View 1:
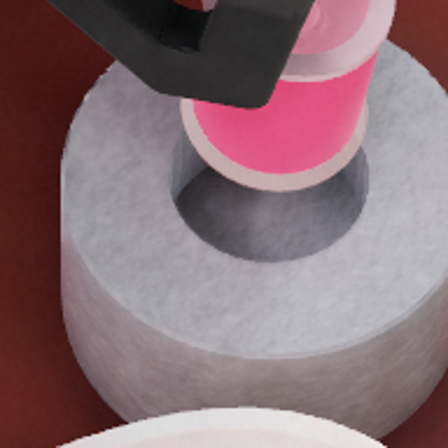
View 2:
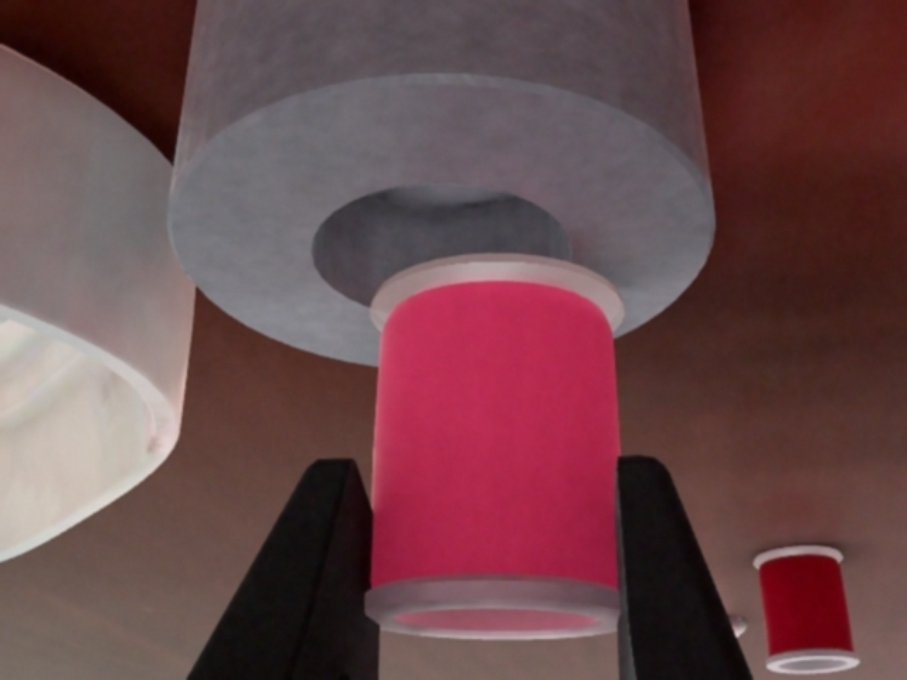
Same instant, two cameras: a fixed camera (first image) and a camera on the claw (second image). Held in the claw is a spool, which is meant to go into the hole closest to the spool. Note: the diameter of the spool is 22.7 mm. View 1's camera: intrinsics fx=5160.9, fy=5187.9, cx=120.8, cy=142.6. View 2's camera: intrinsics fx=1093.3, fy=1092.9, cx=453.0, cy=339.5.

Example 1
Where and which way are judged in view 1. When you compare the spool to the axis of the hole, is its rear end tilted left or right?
right

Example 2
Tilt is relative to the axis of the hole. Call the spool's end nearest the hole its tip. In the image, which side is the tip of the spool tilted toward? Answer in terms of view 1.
Left

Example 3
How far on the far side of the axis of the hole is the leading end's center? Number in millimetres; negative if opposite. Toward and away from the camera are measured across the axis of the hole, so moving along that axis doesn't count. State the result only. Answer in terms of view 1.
+5.3

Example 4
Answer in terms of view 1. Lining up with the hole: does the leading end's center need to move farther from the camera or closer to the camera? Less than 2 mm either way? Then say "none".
closer

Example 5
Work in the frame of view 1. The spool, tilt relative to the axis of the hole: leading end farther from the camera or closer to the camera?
farther
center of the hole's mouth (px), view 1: [269, 176]
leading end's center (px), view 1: [273, 111]
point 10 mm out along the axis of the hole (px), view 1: [271, 131]
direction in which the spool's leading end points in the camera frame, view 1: [-0.08, 0.49, 0.87]
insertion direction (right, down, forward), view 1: [-0.01, 0.54, 0.84]
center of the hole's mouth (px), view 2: [441, 258]
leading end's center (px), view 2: [496, 307]
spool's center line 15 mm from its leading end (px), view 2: [496, 469]
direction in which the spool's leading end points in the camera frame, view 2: [0.02, -0.93, 0.37]
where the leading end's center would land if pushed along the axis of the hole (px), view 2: [495, 248]
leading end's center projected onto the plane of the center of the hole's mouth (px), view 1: [272, 139]

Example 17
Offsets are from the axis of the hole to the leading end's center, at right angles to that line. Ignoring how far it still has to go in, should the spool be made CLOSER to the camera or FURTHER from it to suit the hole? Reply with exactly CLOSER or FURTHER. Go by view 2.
FURTHER
